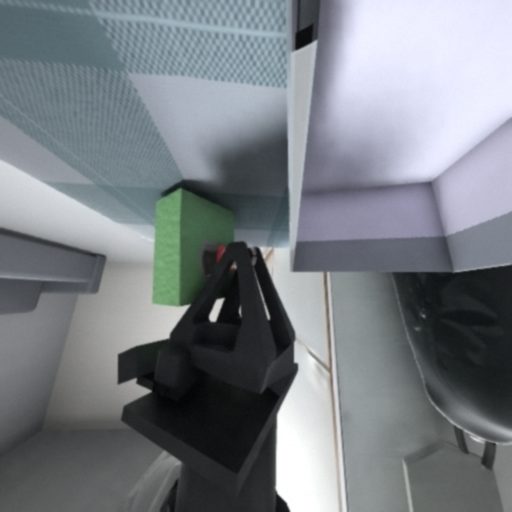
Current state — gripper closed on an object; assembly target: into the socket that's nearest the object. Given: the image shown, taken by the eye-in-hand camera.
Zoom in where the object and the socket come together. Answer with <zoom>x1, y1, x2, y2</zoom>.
<zoom>180, 210, 280, 310</zoom>
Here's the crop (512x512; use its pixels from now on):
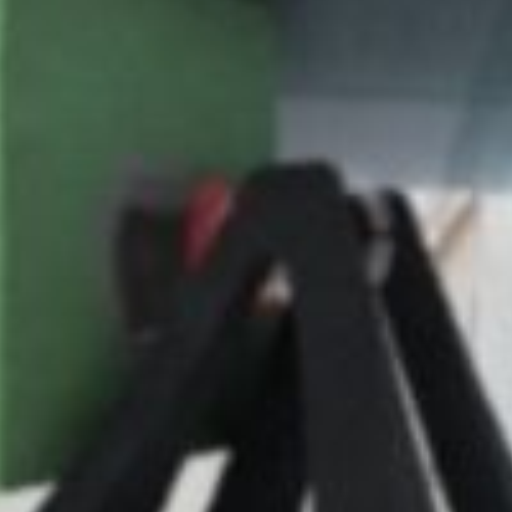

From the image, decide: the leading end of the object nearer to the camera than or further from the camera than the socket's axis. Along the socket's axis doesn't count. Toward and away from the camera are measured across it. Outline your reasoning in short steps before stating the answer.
Leading end at (229, 252), socket at (176, 257)
Gap along the axis ≈ 6.2 mm
Pushed straight in, it lands at (203, 255)
Its miss has a component of 27.0 px further from the camera
Scale that way ≈ 4.38 px/mm
Offset = 27.0 / 4.38 = 6.2 mm
Final answer: further

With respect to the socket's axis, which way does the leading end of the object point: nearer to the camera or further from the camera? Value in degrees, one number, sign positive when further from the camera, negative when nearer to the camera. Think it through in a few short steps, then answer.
If it were straight, the object would be seen about 46° from end-on
It's seen about 46° from end-on
Its rear end leans 46 - 46 = 0°
Final answer: 0
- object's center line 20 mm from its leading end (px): (322, 240)
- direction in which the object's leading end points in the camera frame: [-0.83, 0.10, 0.54]
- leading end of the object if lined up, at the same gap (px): (202, 254)
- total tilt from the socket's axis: 0°
